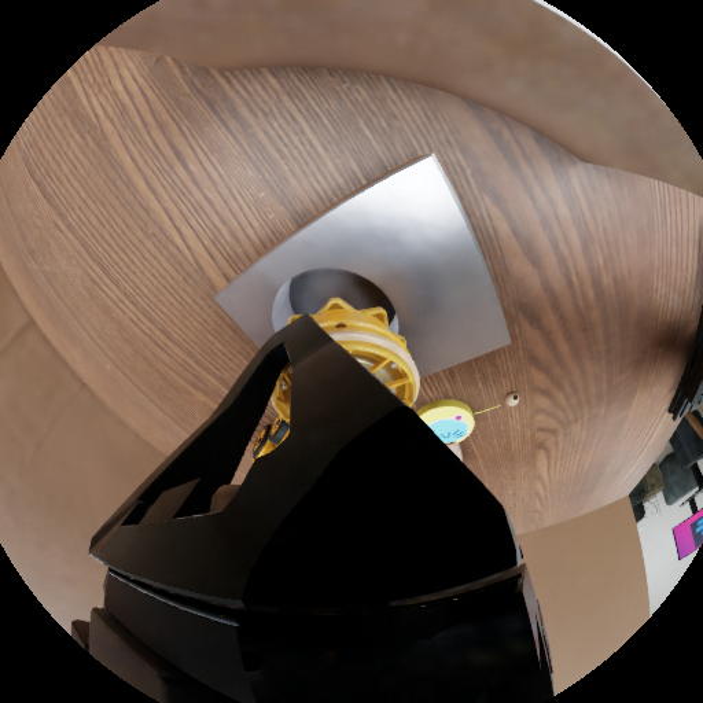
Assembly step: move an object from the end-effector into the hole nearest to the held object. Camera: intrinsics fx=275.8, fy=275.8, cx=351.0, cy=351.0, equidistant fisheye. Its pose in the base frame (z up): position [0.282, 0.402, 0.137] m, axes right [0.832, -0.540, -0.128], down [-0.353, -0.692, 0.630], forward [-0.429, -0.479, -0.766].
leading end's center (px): (341, 353)
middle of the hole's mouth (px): (332, 328)
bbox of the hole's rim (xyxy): [271, 268, 398, 375]
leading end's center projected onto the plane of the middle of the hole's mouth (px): (344, 340)
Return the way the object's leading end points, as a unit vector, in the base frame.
[-0.14, 0.12, -0.98]
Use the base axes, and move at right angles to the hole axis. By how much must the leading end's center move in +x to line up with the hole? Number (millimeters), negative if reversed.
-1.0
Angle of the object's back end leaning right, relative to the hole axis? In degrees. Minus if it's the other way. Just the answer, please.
11
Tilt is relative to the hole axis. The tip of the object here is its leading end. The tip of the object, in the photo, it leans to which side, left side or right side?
left
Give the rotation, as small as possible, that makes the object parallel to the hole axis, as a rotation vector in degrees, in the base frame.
[-7, -8, 0]
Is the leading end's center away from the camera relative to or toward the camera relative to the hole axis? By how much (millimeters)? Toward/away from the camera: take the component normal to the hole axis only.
away, 4.2 mm
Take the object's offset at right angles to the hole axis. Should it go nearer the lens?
Yes
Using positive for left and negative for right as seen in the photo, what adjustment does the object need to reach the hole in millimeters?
+6.0 mm
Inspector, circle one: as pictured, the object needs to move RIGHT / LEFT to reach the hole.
Left
